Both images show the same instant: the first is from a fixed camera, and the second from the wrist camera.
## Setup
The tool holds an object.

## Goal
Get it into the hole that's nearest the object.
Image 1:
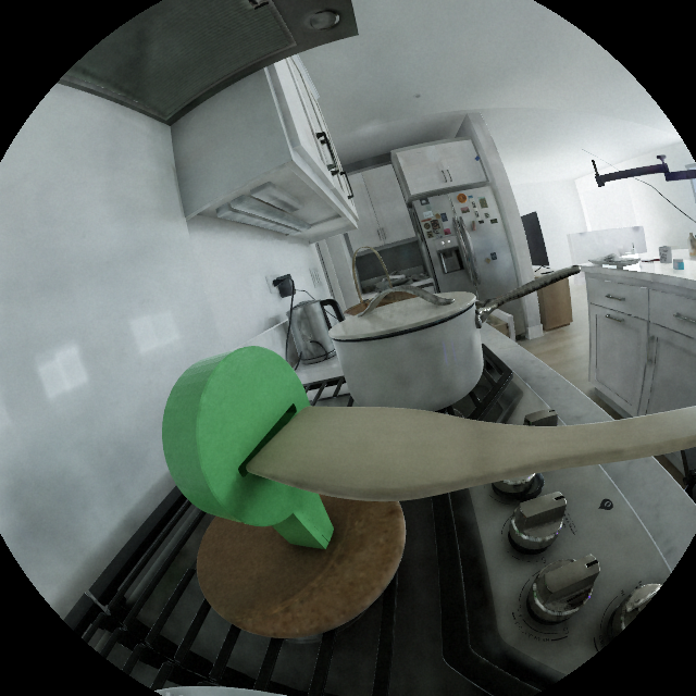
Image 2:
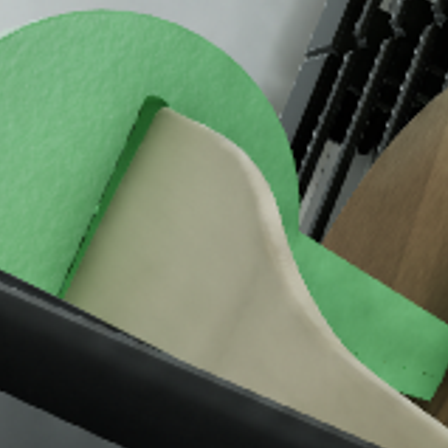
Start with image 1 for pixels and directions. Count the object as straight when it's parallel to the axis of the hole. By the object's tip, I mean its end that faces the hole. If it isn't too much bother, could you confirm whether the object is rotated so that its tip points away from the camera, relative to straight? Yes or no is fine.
Yes
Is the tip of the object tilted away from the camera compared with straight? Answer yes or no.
yes
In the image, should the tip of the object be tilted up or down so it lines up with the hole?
down
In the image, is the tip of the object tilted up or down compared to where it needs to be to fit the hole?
up
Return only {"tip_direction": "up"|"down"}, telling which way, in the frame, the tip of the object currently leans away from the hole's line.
{"tip_direction": "up"}
